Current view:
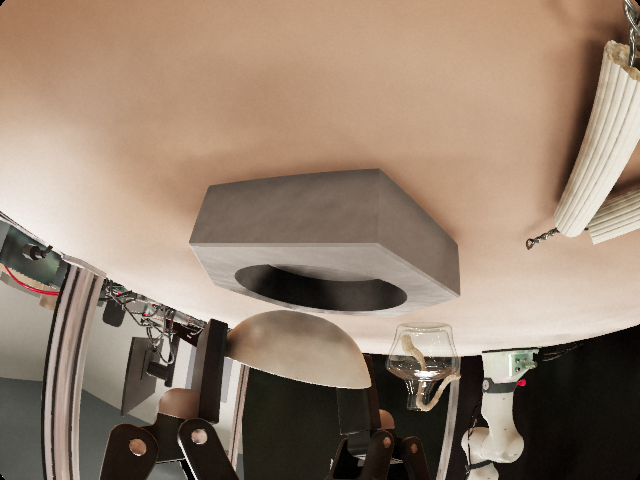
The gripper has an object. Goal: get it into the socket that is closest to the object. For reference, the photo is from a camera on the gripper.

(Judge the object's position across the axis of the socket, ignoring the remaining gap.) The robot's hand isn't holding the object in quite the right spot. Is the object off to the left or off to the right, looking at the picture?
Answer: It's off to the left.
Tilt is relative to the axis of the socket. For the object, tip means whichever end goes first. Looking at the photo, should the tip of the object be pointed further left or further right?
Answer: It should be pointed further left.
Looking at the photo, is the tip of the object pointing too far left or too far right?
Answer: It's pointing too far right.
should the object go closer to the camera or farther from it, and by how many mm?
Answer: closer to the camera, 20.9 mm
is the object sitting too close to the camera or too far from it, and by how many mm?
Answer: too far from the camera, 20.9 mm
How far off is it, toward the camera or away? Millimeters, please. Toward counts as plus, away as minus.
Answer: -20.9 mm
